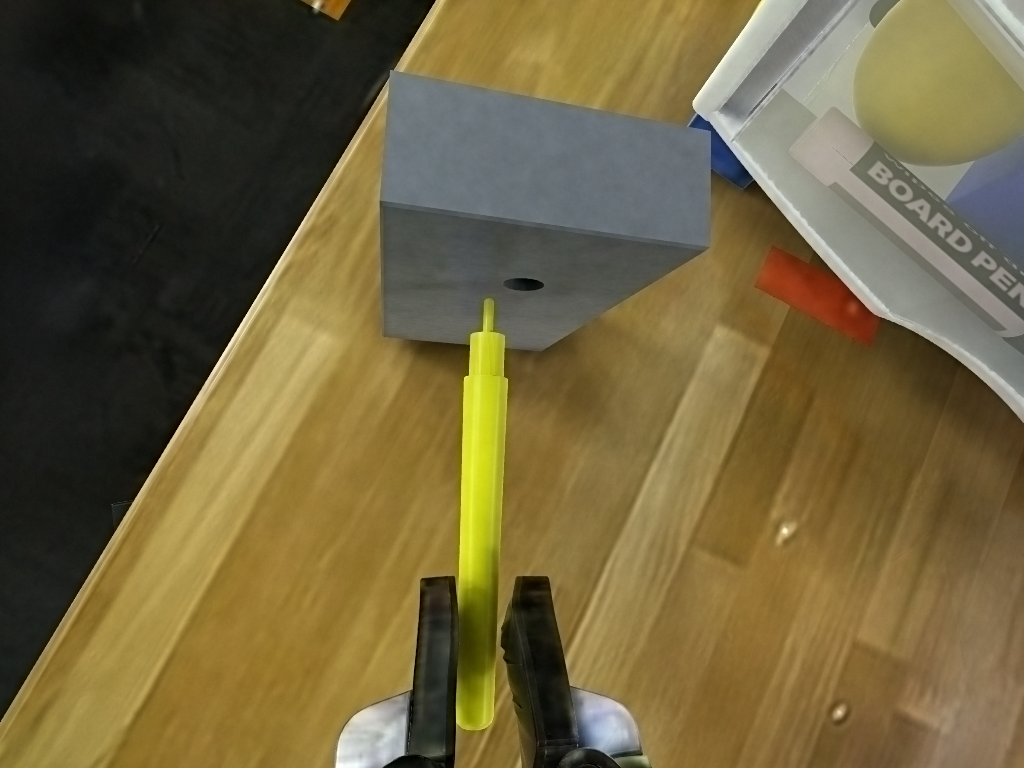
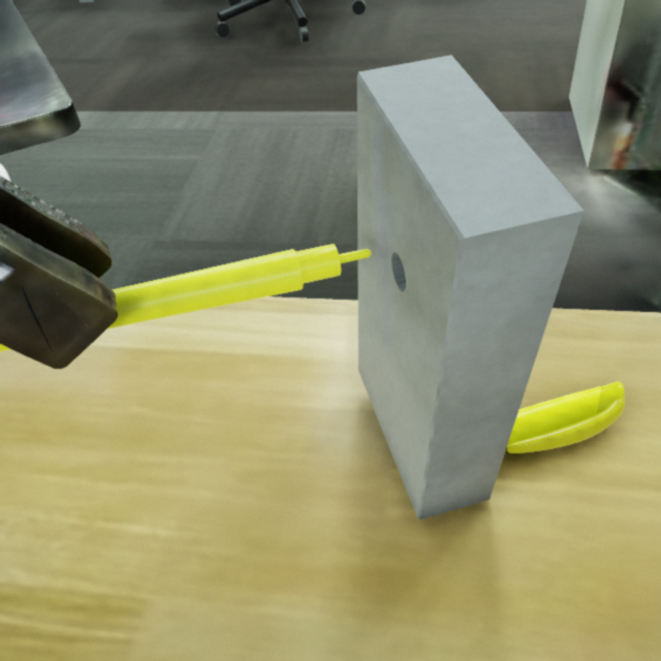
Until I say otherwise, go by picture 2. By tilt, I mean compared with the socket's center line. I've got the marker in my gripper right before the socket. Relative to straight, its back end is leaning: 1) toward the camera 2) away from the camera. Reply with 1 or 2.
1

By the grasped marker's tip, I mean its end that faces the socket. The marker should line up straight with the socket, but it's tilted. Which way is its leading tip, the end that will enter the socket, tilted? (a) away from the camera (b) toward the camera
a

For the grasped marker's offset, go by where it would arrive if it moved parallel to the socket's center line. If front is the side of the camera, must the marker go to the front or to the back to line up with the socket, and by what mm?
To the front, 6 mm.

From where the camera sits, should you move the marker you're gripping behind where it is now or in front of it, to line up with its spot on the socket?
In front

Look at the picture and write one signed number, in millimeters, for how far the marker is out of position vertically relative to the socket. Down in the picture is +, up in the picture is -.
-7 mm

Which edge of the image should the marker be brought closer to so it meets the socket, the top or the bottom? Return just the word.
bottom
